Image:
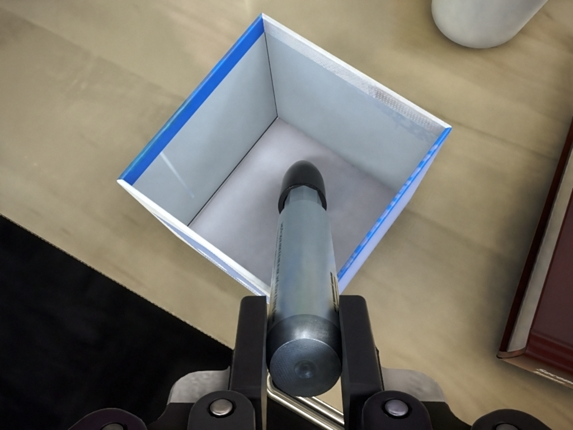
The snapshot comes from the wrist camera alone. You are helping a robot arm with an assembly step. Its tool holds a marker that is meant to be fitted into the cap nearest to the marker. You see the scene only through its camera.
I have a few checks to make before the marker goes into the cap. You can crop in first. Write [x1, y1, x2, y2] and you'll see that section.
[250, 140, 380, 270]
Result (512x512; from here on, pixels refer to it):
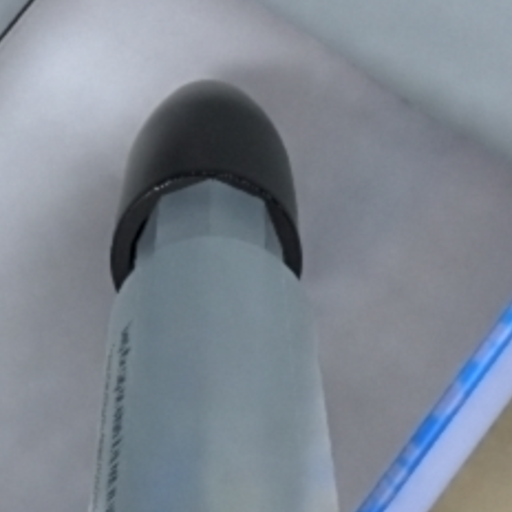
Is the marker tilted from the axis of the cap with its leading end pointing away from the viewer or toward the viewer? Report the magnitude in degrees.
Away, 1°
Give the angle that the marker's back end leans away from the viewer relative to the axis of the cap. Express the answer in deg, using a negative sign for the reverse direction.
-1
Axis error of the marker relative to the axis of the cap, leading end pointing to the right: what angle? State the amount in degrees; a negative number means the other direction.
0
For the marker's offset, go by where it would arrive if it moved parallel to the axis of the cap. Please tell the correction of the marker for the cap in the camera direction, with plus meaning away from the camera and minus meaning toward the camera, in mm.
+3 mm
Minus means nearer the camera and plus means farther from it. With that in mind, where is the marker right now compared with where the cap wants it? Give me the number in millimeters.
-3 mm
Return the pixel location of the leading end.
x=209, y=246
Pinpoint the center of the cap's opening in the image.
x=206, y=264
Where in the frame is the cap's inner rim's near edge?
x=208, y=190
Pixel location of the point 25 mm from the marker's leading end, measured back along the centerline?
x=209, y=331
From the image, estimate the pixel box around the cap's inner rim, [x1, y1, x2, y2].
[128, 190, 284, 334]
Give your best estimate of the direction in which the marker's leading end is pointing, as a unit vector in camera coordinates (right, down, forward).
[0.03, -0.37, 0.93]
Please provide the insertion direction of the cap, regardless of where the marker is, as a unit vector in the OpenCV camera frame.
[0.04, -0.38, 0.92]
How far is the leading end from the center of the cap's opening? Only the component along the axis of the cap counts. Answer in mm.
2 mm
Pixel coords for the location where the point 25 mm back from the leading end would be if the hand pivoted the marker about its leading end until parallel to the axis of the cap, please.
x=207, y=335
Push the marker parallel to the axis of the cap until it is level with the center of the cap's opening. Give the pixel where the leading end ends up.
x=209, y=241
